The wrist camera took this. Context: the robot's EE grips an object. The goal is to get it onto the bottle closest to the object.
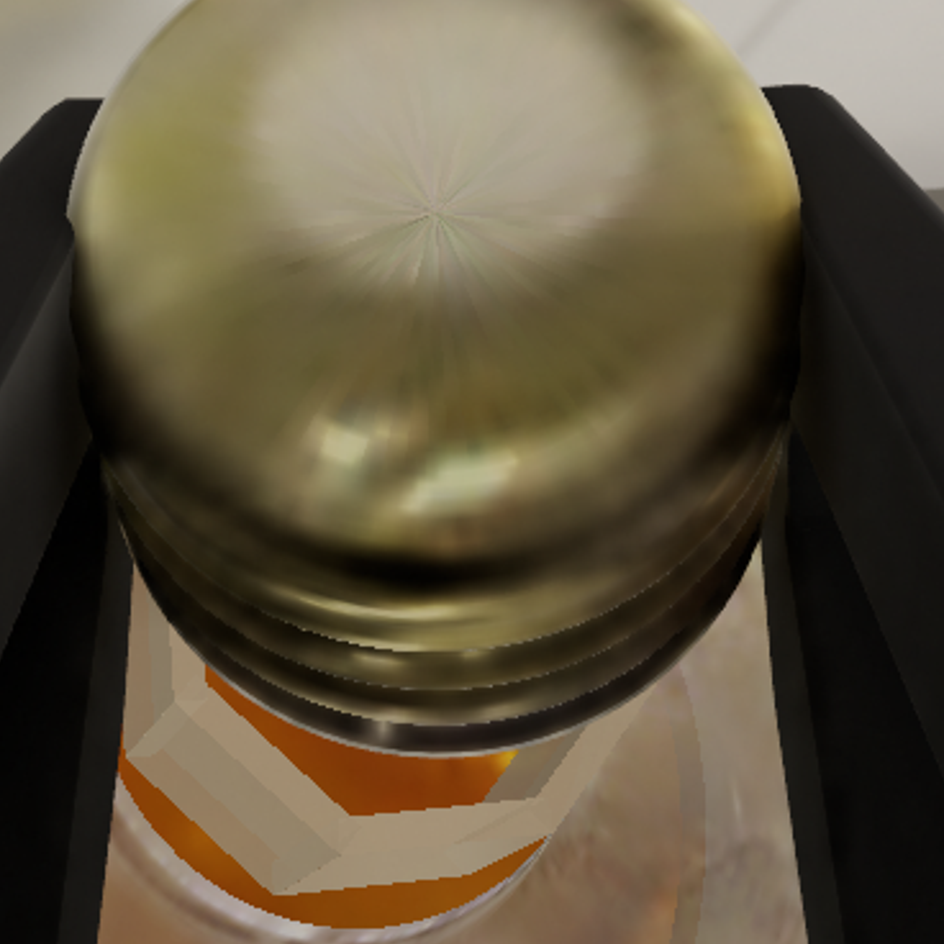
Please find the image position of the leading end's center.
(444, 405)

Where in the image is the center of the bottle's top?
(421, 571)

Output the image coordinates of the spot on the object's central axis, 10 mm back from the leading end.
(446, 313)

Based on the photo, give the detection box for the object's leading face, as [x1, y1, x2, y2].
[106, 105, 778, 754]

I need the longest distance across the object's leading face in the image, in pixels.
672

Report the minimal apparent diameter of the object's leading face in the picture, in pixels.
650

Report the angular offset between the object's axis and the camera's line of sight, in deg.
21

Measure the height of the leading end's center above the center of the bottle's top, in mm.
4.5

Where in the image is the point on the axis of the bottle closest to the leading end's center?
(446, 548)

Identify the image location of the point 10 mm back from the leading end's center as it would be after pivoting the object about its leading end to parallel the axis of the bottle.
(504, 338)

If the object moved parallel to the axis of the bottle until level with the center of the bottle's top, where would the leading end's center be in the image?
(420, 432)

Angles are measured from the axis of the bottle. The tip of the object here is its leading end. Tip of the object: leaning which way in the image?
Right

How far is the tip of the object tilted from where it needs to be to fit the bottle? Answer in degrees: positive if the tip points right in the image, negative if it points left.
+13°

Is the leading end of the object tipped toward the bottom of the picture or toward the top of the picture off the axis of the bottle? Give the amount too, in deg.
5° down

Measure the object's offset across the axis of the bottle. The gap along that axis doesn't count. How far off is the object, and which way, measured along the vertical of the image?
5.9 mm toward the top

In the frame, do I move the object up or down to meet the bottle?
down
